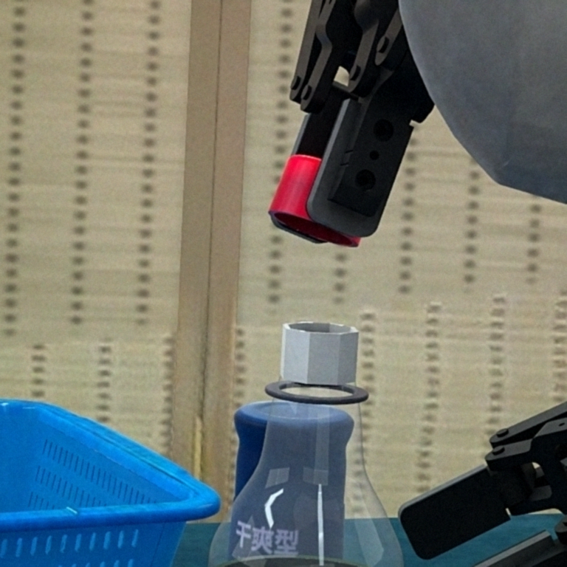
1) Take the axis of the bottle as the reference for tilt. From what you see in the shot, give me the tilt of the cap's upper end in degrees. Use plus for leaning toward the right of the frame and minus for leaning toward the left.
17°
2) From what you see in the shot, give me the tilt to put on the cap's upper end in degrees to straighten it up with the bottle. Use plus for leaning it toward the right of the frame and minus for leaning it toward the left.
-17°
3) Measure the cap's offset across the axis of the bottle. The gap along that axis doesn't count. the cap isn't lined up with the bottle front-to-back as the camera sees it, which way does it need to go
back, away from the camera
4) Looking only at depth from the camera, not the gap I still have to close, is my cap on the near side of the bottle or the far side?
It's on the near side.
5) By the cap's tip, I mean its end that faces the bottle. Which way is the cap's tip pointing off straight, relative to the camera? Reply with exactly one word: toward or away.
toward
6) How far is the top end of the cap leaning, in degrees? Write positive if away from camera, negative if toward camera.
+15°
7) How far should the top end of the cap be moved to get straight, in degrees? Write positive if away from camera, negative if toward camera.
-15°
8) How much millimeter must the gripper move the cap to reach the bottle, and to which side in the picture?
4.2 mm to the right
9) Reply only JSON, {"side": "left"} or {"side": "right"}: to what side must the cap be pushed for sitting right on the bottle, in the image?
{"side": "right"}
